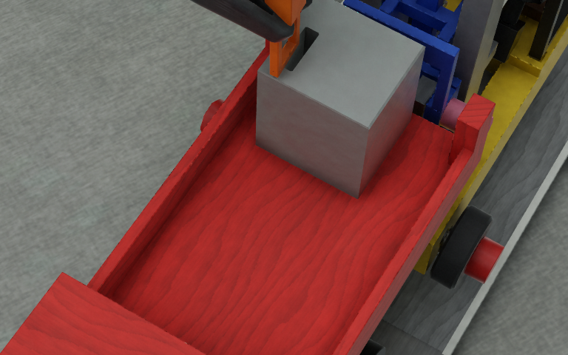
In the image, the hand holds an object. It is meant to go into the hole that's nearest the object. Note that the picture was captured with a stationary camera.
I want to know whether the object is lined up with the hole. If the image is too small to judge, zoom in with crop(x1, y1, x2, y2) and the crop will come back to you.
crop(220, 0, 380, 160)
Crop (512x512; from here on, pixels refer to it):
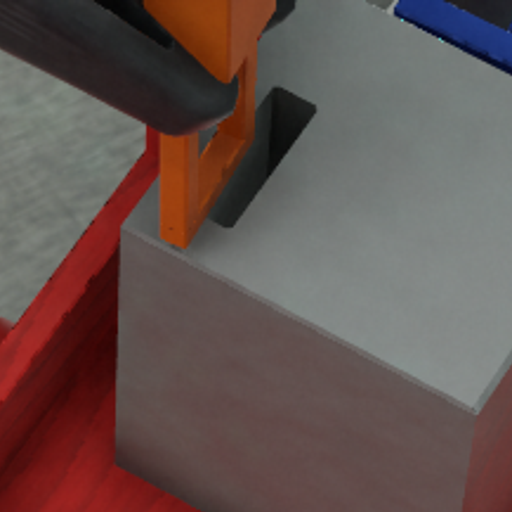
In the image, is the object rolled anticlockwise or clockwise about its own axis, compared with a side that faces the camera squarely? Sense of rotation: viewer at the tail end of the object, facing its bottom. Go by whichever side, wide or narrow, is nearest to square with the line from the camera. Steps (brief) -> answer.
Across its bottom, its midline runs from (193, 183) to (221, 194)
Square to the camera, that would run from (191, 188) to (222, 189)
So it's rolled about 26° clockwise
Answer: clockwise
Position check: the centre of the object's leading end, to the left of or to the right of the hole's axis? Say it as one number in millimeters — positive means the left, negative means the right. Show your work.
Bottom at (207, 188), hole at (253, 156)
Gap along the axis ≈ 0.9 mm
Pushed straight in, it lands at (207, 194)
Its miss has a component of 43.6 px to the left
Scale that way ≈ 10.19 px/mm
Offset = 43.6 / 10.19 = 4.3 mm
Answer: 4.3
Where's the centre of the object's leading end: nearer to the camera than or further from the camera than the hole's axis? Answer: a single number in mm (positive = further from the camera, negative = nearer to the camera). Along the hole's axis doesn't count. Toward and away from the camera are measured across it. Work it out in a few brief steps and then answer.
Bottom at (207, 188), hole at (253, 156)
Gap along the axis ≈ 0.9 mm
Pushed straight in, it lands at (207, 194)
Its miss has a component of 40.2 px nearer to the camera
Scale that way ≈ 8.5 px/mm
Offset = 40.2 / 8.5 = 4.7 mm
Answer: -4.7
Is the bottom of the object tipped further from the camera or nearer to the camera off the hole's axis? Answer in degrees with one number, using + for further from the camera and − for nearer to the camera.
-1
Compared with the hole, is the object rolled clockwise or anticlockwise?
anticlockwise
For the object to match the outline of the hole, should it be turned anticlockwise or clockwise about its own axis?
clockwise
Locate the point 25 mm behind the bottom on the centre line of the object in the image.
(209, 32)
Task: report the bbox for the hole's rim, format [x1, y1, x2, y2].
[185, 84, 320, 230]
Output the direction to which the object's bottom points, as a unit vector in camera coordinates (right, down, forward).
[-0.01, 0.51, 0.86]
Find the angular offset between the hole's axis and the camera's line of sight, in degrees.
34 degrees
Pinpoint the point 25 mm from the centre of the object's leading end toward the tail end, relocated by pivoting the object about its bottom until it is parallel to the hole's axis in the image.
(215, 37)
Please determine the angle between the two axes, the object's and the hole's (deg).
2 degrees
